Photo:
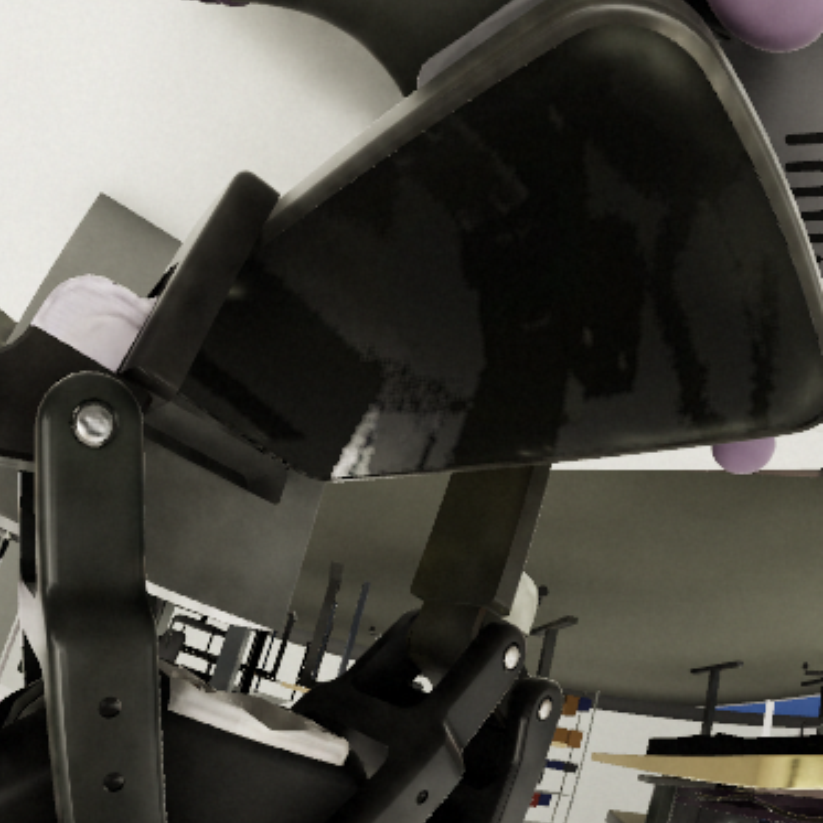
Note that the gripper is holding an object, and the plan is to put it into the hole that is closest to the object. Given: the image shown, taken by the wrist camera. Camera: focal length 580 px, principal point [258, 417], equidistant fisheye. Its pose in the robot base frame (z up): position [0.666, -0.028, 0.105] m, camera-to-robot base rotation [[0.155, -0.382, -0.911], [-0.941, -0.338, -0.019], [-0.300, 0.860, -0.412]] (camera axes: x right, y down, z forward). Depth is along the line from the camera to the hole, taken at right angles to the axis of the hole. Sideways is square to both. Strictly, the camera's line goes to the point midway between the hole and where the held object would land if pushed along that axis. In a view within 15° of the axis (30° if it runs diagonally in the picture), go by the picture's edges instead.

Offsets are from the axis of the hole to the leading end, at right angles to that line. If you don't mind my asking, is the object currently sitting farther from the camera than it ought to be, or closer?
farther
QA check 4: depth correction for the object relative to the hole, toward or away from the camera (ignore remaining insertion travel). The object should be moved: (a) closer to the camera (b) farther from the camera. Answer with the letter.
a
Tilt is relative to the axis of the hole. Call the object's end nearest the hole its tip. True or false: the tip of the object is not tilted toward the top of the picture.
False
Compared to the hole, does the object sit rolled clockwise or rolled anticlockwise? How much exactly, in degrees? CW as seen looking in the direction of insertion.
clockwise, 4 degrees
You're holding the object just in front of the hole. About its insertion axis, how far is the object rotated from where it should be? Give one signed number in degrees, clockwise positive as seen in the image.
+4°
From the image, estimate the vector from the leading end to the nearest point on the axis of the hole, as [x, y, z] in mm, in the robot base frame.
[3.9, 8.7, 11.3]
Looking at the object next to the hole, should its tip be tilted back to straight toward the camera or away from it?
Its tip should be tilted back toward the camera.
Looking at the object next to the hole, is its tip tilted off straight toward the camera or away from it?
Its tip is tilted off away from the camera.
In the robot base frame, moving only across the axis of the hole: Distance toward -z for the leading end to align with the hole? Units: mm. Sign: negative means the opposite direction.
-11
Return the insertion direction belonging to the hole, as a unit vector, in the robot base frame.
[-0.91, 0.40, 0.00]
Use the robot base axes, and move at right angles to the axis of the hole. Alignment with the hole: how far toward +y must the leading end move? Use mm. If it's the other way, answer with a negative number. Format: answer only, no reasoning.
9
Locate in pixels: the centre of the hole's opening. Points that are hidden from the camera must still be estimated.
[180, 431]
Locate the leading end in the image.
[227, 409]
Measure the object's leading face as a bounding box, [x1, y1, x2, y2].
[130, 336, 312, 476]
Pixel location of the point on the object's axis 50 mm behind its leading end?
[338, 373]
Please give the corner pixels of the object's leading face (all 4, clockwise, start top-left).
[148, 336], [312, 448], [300, 476], [130, 366]
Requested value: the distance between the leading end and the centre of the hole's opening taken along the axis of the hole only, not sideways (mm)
2 mm
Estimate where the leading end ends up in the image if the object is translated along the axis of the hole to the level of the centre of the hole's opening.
[224, 411]
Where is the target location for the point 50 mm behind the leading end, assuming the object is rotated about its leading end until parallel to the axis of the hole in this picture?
[346, 354]
